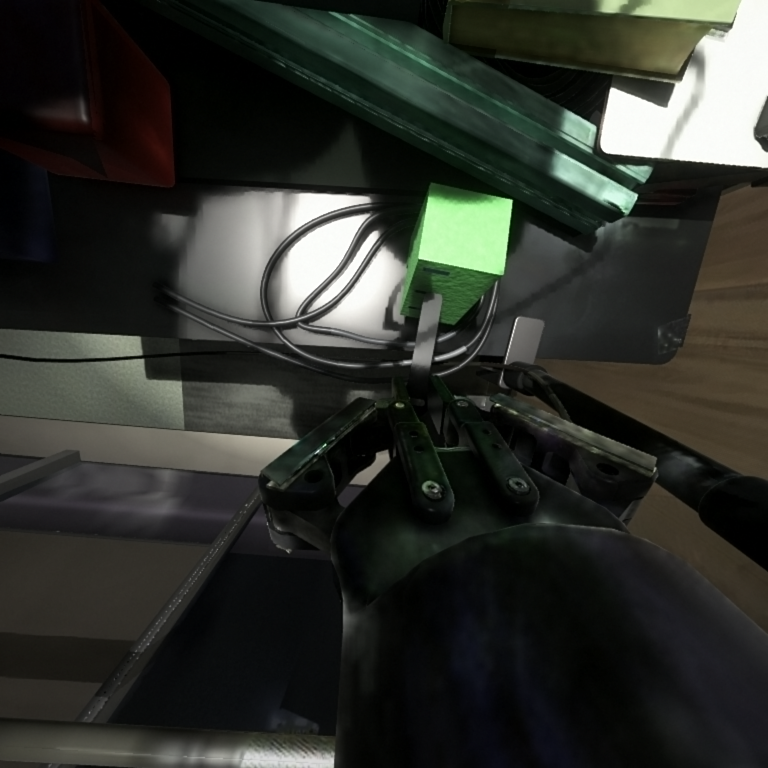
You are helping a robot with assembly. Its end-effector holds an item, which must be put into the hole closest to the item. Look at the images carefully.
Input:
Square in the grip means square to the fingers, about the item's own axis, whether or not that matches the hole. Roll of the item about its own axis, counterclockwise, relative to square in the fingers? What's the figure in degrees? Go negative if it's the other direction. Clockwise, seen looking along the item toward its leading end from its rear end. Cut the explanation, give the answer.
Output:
7
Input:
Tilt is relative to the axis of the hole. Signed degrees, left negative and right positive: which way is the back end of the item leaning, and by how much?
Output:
-2°
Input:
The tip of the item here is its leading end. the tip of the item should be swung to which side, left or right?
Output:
left
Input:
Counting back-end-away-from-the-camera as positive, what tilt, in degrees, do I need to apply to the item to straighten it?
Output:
-9 degrees
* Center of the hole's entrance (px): (425, 293)
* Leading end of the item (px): (434, 293)
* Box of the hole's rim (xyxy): [415, 289, 436, 296]
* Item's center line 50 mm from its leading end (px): (420, 368)
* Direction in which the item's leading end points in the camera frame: [0.18, -0.98, -0.04]
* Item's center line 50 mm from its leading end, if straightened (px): (422, 367)
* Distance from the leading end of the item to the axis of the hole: 5.8 mm
